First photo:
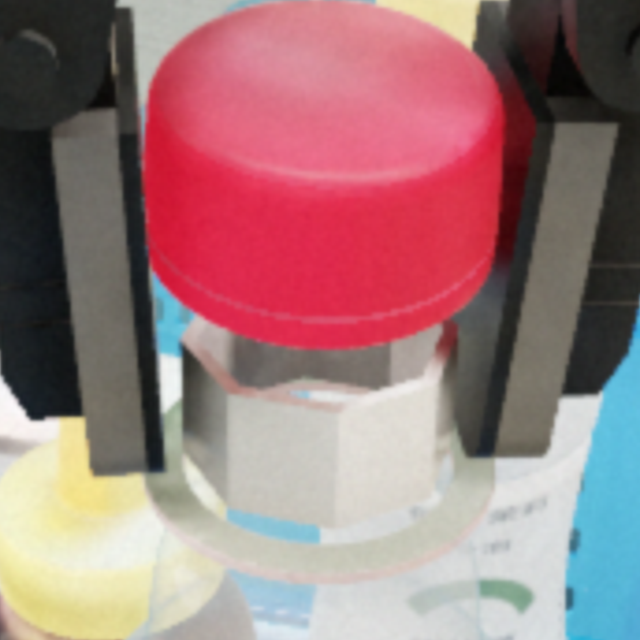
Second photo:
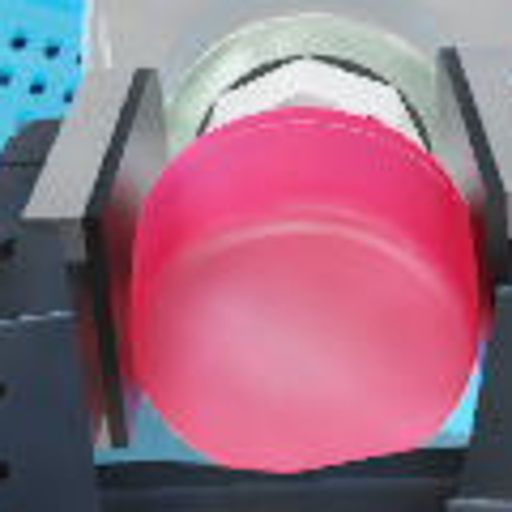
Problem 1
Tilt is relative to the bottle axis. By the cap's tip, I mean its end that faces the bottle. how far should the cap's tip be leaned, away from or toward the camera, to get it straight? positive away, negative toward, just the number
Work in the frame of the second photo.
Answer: +10.4°
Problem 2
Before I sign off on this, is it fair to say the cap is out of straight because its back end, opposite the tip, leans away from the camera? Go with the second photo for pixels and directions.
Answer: Yes
